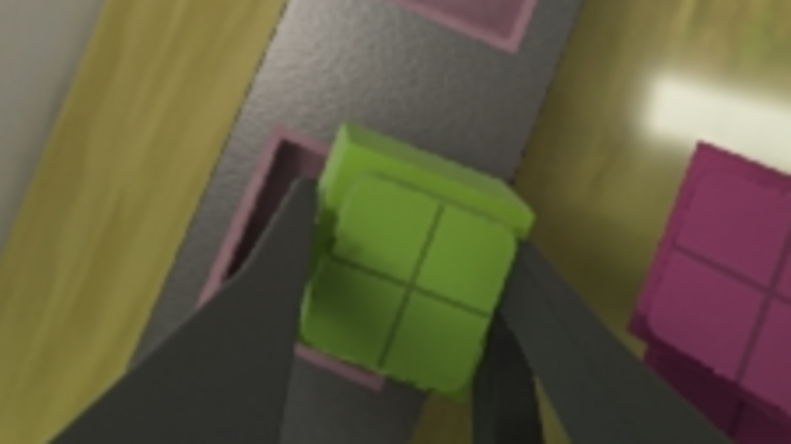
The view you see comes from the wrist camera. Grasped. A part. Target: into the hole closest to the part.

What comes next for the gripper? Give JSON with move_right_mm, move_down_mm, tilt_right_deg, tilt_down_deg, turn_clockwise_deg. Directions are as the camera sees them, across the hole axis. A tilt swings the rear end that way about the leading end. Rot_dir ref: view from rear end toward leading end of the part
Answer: {"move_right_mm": -12.4, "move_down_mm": 7.0, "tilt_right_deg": -3, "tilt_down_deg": -6, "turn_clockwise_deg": 2}

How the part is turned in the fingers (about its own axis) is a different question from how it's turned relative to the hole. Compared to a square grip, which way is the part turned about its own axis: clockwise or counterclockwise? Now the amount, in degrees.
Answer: Clockwise, 9 deg

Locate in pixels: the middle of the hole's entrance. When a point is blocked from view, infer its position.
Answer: (326, 254)

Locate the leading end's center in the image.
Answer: (392, 232)

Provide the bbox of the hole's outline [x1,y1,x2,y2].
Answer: [209, 136, 442, 376]

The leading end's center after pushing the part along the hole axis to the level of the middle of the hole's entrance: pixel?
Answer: (389, 218)

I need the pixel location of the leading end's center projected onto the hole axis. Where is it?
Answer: (324, 272)
